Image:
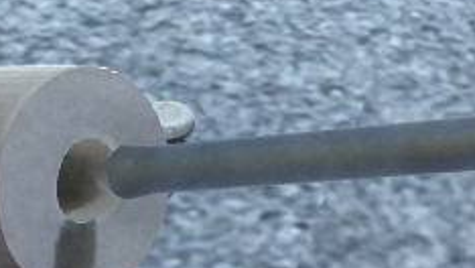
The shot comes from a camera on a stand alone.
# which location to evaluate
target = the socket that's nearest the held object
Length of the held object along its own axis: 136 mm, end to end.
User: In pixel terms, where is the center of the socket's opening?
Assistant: (87, 180)
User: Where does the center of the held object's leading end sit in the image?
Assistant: (102, 174)
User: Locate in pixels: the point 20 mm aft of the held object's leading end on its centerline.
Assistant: (283, 155)
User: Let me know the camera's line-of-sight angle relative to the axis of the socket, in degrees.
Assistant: 42
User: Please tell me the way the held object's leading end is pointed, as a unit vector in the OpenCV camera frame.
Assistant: [-0.81, 0.16, 0.56]
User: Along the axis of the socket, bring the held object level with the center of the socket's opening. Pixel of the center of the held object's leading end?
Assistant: (84, 173)
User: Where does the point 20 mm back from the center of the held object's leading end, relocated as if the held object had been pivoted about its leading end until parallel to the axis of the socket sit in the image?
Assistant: (289, 179)
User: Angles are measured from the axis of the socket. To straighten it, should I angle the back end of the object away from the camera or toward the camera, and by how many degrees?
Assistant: Away from the camera, 2 degrees
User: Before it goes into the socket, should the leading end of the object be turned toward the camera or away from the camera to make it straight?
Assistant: toward
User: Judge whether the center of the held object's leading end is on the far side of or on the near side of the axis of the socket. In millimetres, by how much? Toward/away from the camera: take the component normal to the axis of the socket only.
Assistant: 0.4 mm to the near side
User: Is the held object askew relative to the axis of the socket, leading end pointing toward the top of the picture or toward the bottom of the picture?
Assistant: down
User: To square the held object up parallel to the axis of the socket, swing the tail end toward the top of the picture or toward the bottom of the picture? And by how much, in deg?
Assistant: 5° down
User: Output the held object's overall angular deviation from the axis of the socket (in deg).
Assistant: 5
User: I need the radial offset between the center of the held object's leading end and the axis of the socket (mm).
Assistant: 0.7
